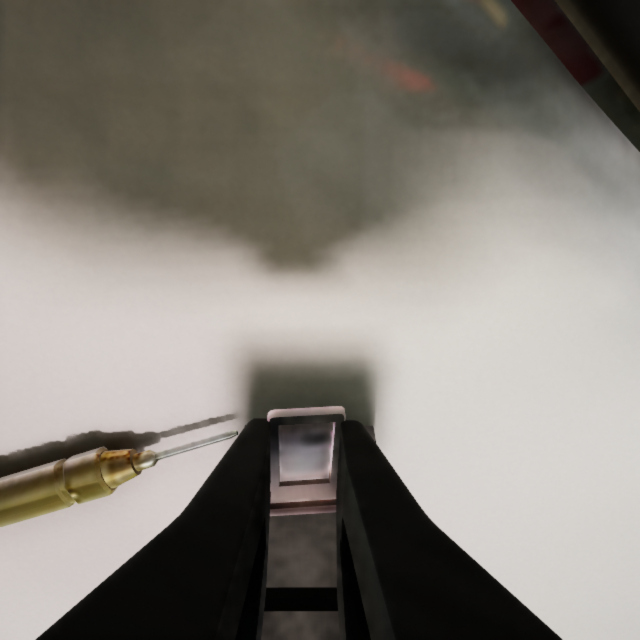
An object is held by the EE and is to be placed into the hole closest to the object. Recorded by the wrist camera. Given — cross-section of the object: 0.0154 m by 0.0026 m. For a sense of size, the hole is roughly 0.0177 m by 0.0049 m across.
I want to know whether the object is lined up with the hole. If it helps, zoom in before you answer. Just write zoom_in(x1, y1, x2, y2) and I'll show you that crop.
zoom_in(140, 310, 470, 640)
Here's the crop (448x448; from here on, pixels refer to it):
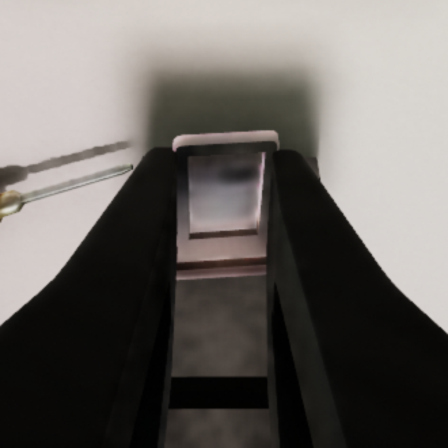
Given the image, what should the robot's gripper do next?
Swing the object's back end 3° to the right, pivoting on its leading end. Twist it 2° clockwise, as seen from its back end. Shift the object 2.4 mm to the right and 2.7 mm toward the viewer. Then slide it straight in.
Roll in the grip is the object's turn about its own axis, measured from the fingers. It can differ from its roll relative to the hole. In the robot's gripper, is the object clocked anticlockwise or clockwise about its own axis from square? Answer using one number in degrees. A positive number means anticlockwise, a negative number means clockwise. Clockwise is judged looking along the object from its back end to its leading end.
4
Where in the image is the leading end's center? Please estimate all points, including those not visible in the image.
[221, 270]
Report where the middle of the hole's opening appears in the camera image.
[235, 392]
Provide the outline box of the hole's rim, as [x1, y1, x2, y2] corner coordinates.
[165, 376, 305, 409]
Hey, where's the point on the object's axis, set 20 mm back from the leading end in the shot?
[215, 144]
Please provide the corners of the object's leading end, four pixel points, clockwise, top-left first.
[157, 266], [284, 258], [286, 274], [157, 283]
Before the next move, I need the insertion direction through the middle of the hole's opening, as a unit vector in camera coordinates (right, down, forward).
[-0.04, 0.85, 0.53]
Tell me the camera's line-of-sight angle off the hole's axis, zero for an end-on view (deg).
38°
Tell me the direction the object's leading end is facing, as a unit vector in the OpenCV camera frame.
[0.02, 0.83, 0.55]
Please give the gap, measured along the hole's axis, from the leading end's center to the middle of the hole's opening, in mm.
19.0 mm
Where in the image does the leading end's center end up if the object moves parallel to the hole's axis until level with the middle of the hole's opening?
[217, 374]
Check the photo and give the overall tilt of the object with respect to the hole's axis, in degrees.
4°
